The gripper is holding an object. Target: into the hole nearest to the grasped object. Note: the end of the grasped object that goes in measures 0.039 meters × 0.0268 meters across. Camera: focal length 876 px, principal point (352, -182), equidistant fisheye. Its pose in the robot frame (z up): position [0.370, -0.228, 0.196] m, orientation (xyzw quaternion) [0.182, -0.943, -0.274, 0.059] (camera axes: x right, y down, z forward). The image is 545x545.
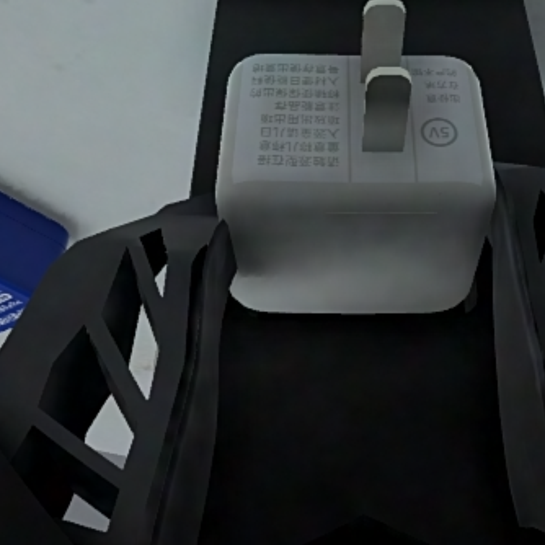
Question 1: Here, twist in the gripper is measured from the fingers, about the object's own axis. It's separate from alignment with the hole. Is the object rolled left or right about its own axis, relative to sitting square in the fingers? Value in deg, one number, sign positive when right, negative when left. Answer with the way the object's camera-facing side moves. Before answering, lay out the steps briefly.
Across its leading end, its midline runs from (249, 250) to (446, 251)
Square in the fingers, that would run from (248, 251) to (446, 250)
So it's rolled about 1° left
Answer: -1
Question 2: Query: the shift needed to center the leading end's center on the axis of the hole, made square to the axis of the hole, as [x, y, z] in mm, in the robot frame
[-1.8, -0.8, -3.0]
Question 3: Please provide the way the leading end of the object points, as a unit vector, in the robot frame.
[-0.34, 0.94, 0.03]
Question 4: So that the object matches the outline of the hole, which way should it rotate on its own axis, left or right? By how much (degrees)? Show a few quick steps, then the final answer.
Across its leading end, its midline runs from (249, 250) to (446, 251)
Matched to the hole, that would run from (249, 250) to (446, 252)
So it's rolled about 0°
Answer: 0 degrees
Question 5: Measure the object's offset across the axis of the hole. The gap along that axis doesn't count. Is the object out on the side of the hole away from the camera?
No
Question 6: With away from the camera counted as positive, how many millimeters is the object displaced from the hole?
-3.0 mm
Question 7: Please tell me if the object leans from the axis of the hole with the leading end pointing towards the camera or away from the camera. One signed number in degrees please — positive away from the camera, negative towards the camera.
-1
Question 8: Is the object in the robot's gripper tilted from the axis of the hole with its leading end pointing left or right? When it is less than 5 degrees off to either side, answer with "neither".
neither
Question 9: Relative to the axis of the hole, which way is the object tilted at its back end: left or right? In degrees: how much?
3 degrees right
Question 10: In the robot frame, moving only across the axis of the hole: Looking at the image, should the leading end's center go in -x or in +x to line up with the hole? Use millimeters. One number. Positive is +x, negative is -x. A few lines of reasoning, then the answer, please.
Move right ≈ 2.0 mm, along [-0.92, -0.39, -0.02]
Move away from the camera ≈ 3.0 mm, along [0.02, 0.01, -1.00]
x: 2.0 × -0.92 + 3.0 × 0.02 = -1.8 mm
Answer: -1.8
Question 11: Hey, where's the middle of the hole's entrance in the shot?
(359, 249)
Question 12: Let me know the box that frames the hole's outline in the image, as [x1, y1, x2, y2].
[241, 182, 479, 318]
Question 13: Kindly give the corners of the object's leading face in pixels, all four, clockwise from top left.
(253, 191), (440, 193), (452, 315), (244, 314)
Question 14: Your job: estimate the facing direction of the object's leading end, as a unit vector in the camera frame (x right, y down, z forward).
[-0.04, 0.86, 0.51]
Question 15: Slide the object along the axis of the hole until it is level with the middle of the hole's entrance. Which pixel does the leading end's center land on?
(348, 264)
